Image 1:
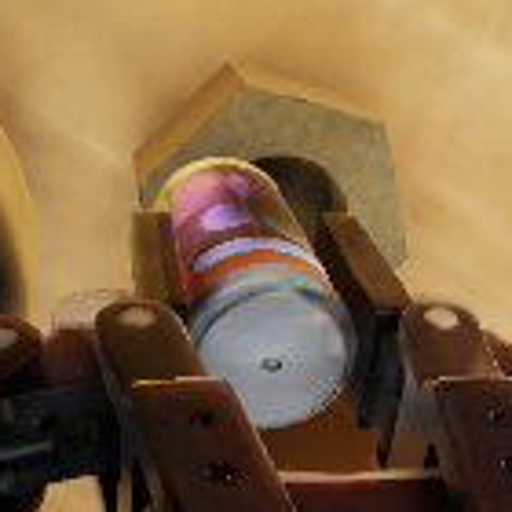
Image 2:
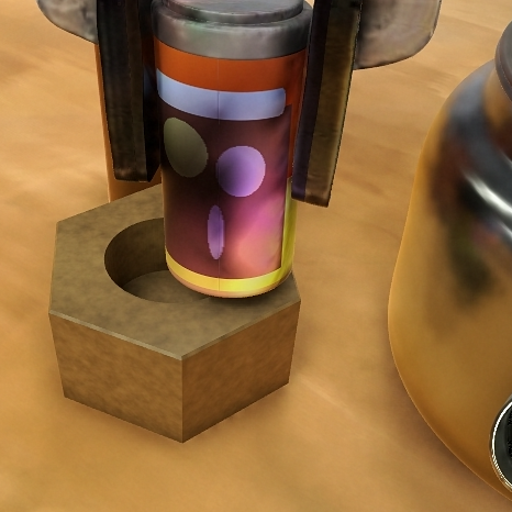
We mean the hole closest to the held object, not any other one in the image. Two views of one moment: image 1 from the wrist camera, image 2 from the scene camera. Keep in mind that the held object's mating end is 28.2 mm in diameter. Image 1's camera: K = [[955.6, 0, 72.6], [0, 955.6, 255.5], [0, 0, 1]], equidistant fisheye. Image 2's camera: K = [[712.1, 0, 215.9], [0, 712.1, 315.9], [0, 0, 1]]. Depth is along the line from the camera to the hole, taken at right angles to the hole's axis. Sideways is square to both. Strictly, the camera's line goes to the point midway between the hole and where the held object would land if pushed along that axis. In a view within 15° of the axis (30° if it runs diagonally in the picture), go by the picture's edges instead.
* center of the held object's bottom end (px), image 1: (218, 217)
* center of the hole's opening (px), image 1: (278, 224)
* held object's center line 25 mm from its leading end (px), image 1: (234, 273)
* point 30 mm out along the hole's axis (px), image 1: (307, 279)
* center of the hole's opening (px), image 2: (172, 257)
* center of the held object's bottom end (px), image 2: (228, 263)
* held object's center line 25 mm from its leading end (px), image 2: (234, 159)
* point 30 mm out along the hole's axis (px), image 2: (170, 139)
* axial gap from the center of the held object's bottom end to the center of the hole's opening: 2.1 mm
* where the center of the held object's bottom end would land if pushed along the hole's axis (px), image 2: (228, 271)
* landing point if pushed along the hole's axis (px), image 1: (216, 214)
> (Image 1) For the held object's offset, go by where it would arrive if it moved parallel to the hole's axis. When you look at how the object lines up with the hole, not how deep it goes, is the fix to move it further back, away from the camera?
Yes
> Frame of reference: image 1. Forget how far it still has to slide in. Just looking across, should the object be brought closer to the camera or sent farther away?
farther away
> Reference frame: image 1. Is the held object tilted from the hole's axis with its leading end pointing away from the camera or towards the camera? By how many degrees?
5° towards
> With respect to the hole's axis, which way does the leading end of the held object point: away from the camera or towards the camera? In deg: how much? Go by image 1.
5° towards
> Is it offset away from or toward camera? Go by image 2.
Toward
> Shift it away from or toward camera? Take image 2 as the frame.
Away
